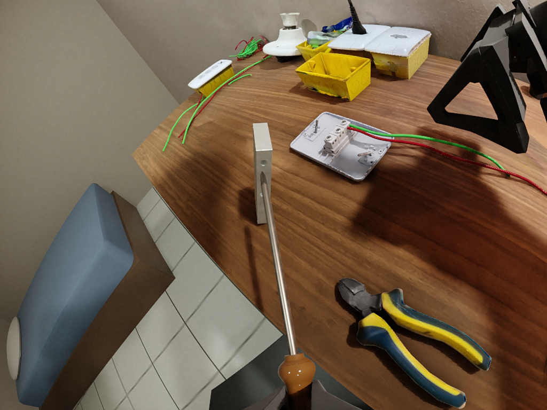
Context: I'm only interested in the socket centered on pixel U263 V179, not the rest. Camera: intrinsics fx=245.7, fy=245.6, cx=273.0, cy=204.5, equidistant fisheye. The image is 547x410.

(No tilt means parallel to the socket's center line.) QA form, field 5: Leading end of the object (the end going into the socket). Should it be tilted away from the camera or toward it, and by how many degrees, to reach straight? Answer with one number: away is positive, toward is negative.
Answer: 7.5°
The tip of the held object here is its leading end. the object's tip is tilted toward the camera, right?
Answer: yes
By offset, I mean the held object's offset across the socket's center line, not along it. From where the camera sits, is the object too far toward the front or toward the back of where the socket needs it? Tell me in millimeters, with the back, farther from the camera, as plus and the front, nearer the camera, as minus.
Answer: -19.6 mm
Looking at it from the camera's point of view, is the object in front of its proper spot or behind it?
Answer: front
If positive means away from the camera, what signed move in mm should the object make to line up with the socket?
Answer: +19.6 mm
